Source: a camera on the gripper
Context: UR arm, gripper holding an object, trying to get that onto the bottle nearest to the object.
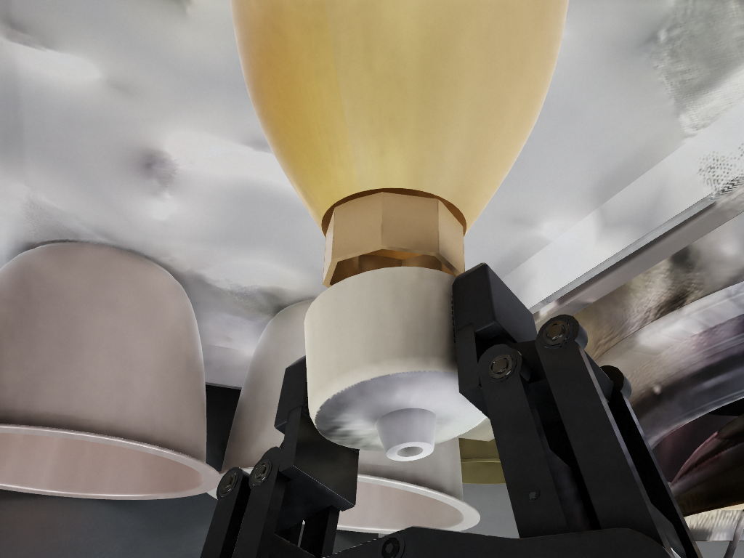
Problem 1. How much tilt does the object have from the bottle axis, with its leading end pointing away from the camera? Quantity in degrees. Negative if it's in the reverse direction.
10

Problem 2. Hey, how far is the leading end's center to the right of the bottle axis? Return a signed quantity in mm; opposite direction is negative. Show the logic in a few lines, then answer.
Leading end at (390, 314), bottle at (392, 280)
Gap along the axis ≈ 8.3 mm
Pushed straight on, it lands at (391, 280)
Its miss has a component of 1.4 px to the left
Scale that way ≈ 4.55 px/mm
Offset = 1.4 / 4.55 = 0.3 mm
=> -0.3

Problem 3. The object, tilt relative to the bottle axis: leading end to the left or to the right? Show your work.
Leading end at (390, 314)
30 mm back along its center line: (408, 447)
If it were straight, that would be at (388, 456)
The difference has a component of 19.5 px to the right
At about 5.25 px/mm, that's 19.5 / 5.25 = 3.7 mm
Its rear end leans asin(3.7 / 30) = 7° that way, so its leading end points to the left
=> Left
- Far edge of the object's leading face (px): (391, 358)
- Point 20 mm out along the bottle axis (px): (391, 367)
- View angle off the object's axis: 57°
